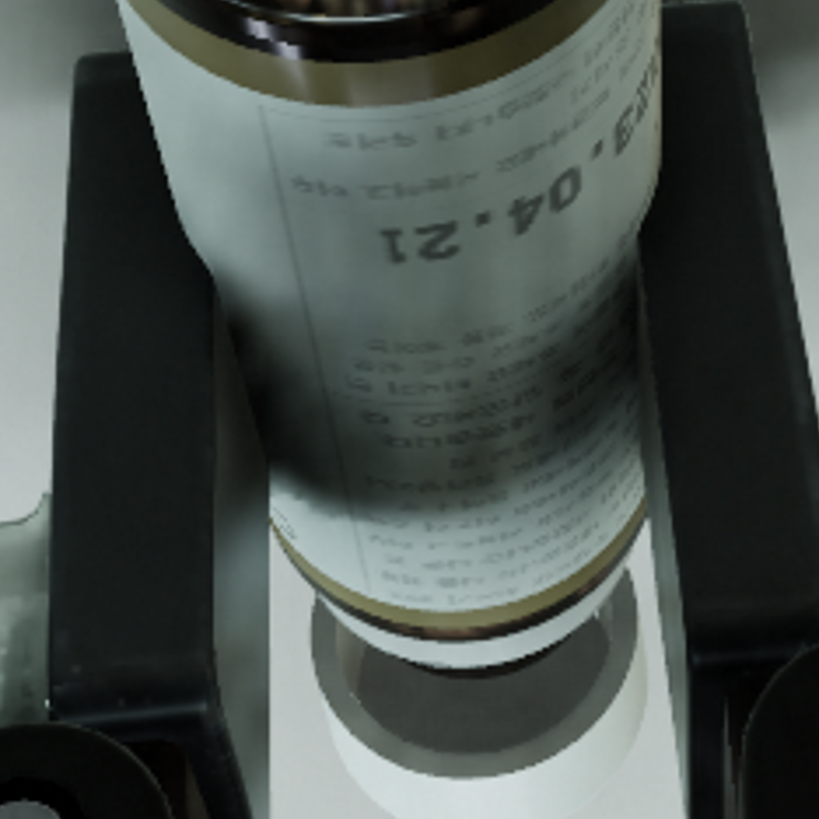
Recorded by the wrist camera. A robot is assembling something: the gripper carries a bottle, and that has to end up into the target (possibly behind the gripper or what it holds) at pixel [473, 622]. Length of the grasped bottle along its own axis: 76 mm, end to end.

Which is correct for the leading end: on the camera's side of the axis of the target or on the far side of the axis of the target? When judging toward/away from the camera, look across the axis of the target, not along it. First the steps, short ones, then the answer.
Leading end at x=474, y=558, target at x=473, y=622
Gap along the axis ≈ 5.5 mm
Pushed straight in, it lands at x=483, y=599
Its miss has a component of 20.4 px away from the camera
Scale that way ≈ 13.97 px/mm
Offset = 20.4 / 13.97 = 1.5 mm
Answer: far side

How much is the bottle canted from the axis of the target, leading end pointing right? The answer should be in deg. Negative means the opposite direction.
-2

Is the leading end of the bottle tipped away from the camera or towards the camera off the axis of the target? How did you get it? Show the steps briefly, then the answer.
Leading end at x=474, y=558
50 mm back along its center line: x=412, y=127
If it were straight, that would be at x=371, y=68
The difference has a component of 63.6 px towards the camera
At about 15.94 px/mm, that's 63.6 / 15.94 = 4.0 mm
Its back end leans asin(4.0 / 50) = 5° that way, so its leading end points away from the camera
Answer: away

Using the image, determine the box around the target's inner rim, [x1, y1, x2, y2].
[338, 500, 610, 751]

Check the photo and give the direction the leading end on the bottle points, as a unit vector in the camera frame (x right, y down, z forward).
[0.05, 0.59, 0.80]

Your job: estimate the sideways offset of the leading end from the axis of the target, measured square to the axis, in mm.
1.7
